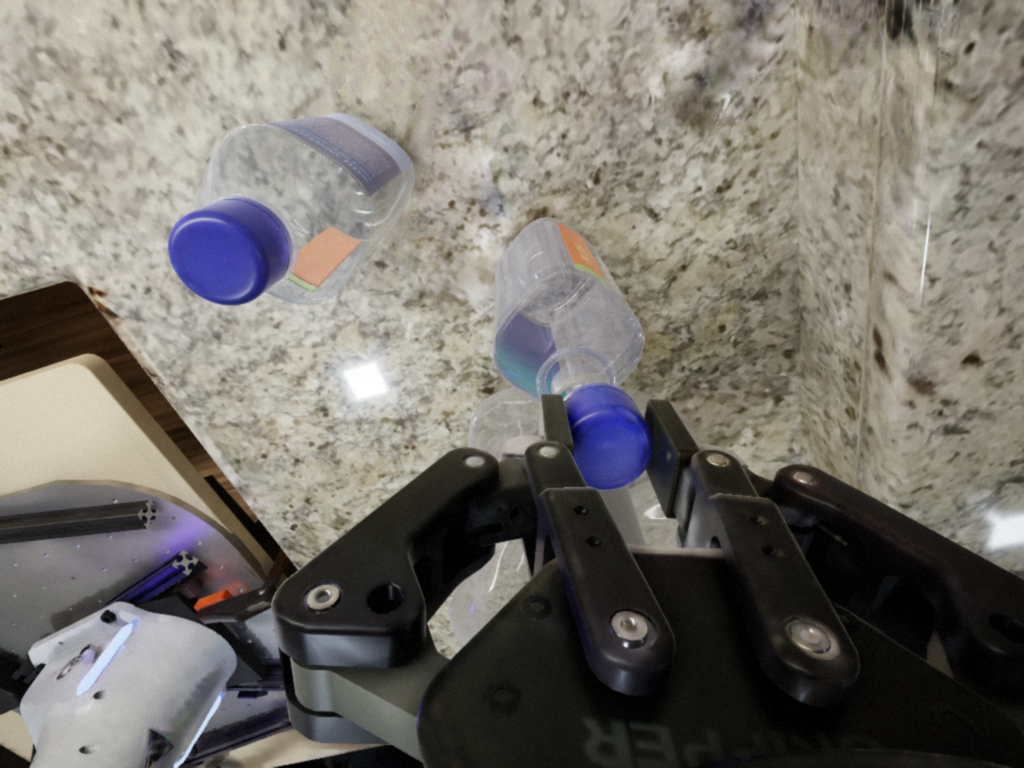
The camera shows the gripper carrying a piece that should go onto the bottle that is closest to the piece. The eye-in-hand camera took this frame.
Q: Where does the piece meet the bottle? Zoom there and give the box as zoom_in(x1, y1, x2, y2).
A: zoom_in(490, 340, 660, 510)
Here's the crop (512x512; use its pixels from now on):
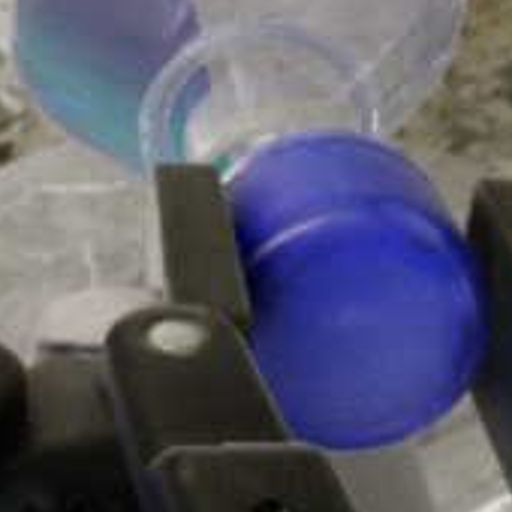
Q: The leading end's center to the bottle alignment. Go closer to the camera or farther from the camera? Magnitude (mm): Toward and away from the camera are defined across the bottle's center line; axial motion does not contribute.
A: 0 mm
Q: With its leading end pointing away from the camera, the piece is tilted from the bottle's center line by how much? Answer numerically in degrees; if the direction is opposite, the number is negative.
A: 12
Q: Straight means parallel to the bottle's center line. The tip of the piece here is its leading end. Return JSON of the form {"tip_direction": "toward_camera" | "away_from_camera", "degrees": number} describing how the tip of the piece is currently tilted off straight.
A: {"tip_direction": "away_from_camera", "degrees": 12}
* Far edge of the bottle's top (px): (302, 284)
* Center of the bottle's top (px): (280, 205)
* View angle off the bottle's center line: 34°
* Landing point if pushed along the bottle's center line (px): (304, 198)
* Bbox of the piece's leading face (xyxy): [190, 128, 449, 369]
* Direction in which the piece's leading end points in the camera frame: [0.01, -0.30, 0.95]
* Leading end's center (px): (319, 251)
